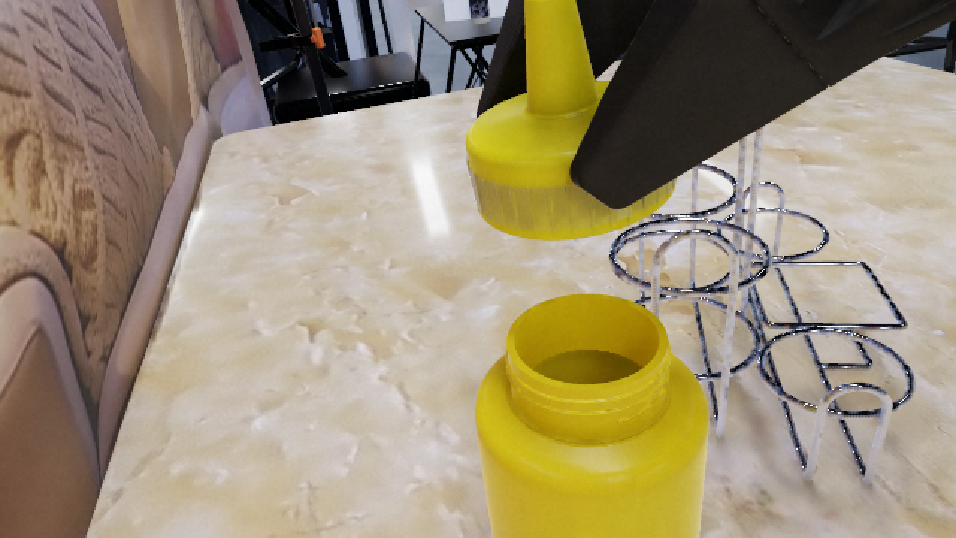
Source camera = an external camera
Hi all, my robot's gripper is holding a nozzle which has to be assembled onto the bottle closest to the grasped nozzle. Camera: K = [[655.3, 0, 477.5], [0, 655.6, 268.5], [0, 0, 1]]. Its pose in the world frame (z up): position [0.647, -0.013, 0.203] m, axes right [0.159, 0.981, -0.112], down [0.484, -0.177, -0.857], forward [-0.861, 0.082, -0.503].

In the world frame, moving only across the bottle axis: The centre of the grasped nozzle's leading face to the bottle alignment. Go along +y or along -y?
-y
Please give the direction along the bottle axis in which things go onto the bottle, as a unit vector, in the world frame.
[0.00, 0.00, -1.00]
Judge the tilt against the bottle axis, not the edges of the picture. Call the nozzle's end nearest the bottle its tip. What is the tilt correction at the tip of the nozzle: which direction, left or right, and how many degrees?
Left, 5°
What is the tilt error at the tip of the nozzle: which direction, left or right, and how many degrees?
Right, 5°
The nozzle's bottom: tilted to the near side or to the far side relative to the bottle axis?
far side
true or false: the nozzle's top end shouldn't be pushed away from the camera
false
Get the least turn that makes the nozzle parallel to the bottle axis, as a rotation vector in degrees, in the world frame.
[-5, -2, 0]
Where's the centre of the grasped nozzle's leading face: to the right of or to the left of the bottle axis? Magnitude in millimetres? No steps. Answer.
left, 1 mm
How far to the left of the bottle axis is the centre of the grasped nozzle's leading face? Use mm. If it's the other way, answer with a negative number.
1
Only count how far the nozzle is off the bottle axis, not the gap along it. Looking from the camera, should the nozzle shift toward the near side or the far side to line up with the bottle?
Near side
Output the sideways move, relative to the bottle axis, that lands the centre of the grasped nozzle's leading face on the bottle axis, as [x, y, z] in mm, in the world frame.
[17.5, -3.8, 0.0]
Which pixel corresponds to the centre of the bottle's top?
(585, 336)
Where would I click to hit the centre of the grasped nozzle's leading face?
(574, 188)
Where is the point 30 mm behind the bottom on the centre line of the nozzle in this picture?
(553, 32)
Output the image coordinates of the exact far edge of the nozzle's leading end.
(572, 148)
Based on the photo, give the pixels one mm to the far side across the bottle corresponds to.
3.2
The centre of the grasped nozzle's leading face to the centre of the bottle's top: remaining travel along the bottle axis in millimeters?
23 mm
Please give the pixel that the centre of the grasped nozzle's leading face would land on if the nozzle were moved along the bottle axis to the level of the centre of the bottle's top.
(578, 286)
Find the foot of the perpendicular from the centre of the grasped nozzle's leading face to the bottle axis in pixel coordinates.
(581, 230)
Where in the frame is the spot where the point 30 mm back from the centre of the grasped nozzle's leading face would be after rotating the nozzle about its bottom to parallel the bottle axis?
(567, 28)
